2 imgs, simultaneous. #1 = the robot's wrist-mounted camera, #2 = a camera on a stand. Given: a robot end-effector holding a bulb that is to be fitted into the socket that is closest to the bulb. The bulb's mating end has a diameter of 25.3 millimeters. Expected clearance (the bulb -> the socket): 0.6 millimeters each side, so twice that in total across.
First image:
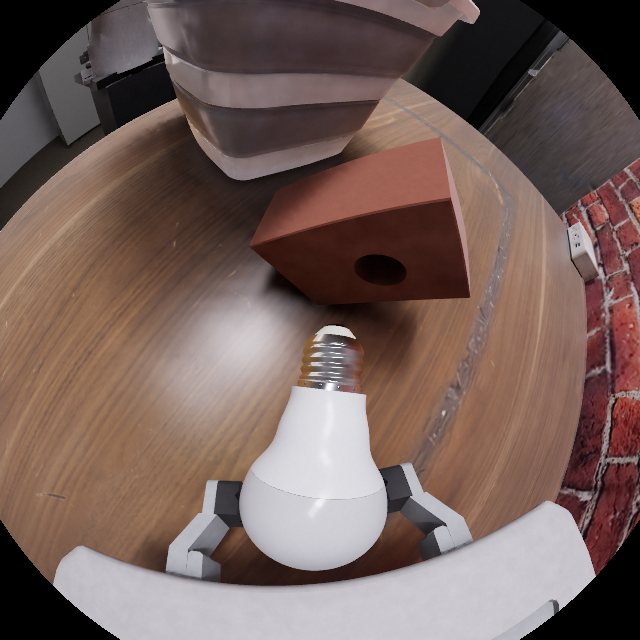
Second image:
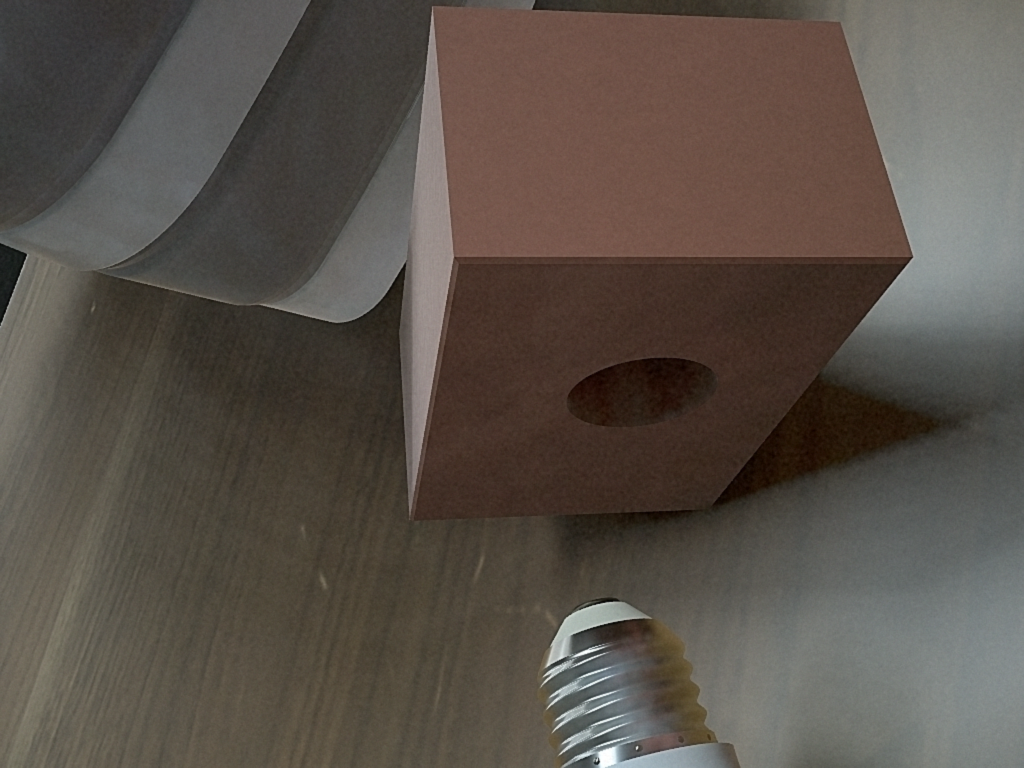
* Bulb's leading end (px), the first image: [337, 324]
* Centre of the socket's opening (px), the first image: [380, 271]
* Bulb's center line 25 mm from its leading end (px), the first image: [329, 384]
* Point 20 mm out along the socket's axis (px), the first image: [374, 307]
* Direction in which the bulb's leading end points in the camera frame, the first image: [0.13, -0.95, 0.28]
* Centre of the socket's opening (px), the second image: [642, 394]
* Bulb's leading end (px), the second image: [593, 603]
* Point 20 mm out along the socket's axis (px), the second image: [659, 501]
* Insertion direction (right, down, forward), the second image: [-0.09, -0.89, 0.45]
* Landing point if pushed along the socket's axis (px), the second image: [569, 421]
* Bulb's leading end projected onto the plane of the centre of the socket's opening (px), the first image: [351, 260]

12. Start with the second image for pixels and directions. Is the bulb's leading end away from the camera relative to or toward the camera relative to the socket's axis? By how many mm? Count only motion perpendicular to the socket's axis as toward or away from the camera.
6.8 mm away

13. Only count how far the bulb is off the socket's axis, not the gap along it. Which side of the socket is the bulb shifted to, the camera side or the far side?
The far side, 6.8 mm.

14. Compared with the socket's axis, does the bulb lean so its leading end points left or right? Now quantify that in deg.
8 degrees left

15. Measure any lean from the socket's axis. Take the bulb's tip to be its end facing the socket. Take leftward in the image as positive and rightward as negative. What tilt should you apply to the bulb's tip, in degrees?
-8°

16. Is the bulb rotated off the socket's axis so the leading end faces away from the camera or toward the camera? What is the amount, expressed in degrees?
1 degree away

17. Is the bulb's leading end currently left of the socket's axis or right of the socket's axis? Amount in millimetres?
13.4 mm left

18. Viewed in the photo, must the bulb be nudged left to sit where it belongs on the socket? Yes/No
No
